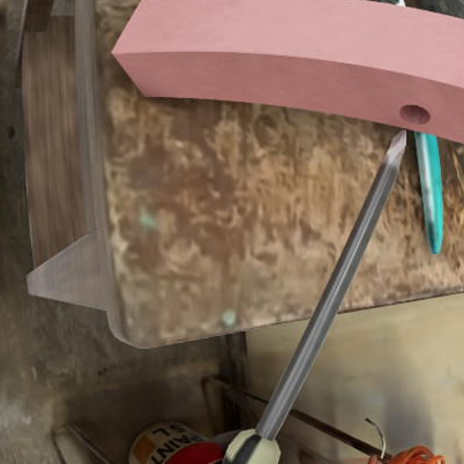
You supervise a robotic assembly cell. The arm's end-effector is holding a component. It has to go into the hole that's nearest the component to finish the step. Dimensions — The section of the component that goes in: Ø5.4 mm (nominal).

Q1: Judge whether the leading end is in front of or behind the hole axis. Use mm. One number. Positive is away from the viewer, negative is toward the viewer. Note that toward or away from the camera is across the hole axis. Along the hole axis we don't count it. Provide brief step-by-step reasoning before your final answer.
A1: Leading end at (404, 130), hole at (414, 114)
Gap along the axis ≈ 4.1 mm
Pushed straight in, it lands at (406, 119)
Its miss has a component of 6.8 px away from the viewer
Scale that way ≈ 2.05 px/mm
Offset = 6.8 / 2.05 = 3.3 mm
=> 3.3
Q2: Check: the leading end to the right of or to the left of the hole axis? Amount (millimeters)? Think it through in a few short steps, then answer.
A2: Leading end at (404, 130), hole at (414, 114)
Gap along the axis ≈ 4.1 mm
Pushed straight in, it lands at (406, 119)
Its miss has a component of 7.7 px to the left
Scale that way ≈ 3.54 px/mm
Offset = 7.7 / 3.54 = 2.2 mm
=> 2.2 mm left
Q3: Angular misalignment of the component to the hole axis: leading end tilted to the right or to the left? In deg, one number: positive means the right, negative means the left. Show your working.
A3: Leading end at (404, 130)
50 mm back along its center line: (337, 286)
If it were straight, that would be at (368, 297)
The difference has a component of 33.3 px to the left
At about 4.0 px/mm, that's 33.3 / 4.0 = 8.3 mm
Its tail end leans asin(8.3 / 50) = 10° that way, so its leading end points to the right
=> 10
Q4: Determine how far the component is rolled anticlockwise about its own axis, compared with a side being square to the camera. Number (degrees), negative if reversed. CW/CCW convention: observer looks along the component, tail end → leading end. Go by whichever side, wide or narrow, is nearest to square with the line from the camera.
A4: 7
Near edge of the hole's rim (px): (416, 105)
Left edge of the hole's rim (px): (399, 111)
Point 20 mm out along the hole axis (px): (405, 173)
